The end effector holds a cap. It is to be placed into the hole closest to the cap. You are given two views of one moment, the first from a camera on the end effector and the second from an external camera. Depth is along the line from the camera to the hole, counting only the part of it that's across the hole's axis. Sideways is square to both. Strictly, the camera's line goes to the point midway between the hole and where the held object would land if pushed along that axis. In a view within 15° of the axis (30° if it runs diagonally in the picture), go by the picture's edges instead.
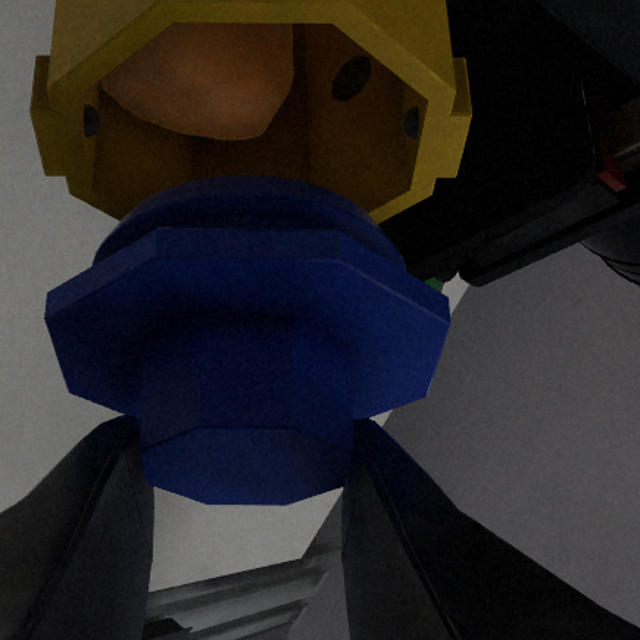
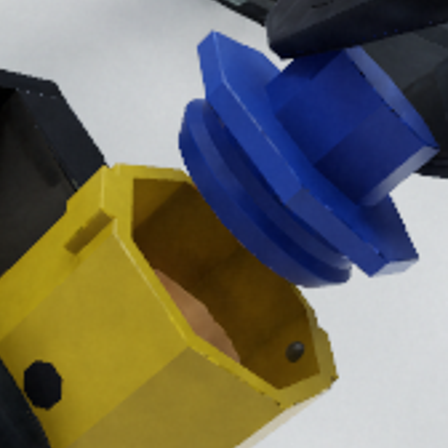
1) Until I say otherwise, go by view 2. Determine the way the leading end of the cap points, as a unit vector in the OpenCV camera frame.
[-0.72, 0.60, 0.36]

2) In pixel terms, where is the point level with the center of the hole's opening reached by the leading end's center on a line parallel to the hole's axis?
(224, 232)

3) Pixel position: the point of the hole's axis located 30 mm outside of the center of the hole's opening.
(372, 155)

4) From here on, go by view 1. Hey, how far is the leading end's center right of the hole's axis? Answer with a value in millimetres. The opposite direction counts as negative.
-0.3

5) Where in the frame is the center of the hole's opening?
(251, 146)

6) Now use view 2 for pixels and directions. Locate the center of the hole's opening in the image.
(229, 278)

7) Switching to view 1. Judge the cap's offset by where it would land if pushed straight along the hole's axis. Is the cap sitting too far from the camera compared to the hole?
Yes

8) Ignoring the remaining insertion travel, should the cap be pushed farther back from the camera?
No.

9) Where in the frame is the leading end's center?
(249, 255)

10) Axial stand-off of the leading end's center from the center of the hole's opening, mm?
6.9 mm

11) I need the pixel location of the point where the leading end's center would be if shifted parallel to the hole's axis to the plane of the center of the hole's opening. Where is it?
(249, 211)

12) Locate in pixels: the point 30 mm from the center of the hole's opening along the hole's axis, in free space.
(252, 367)

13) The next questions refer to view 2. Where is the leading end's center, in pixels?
(253, 206)

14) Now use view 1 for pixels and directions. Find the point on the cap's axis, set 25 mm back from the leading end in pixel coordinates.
(246, 438)

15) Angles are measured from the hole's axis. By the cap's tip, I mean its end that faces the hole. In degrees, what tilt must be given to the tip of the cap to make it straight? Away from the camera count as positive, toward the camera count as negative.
+2.0°

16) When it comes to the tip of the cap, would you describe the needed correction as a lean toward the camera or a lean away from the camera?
Away

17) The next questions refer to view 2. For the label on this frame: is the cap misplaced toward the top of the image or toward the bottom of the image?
Top
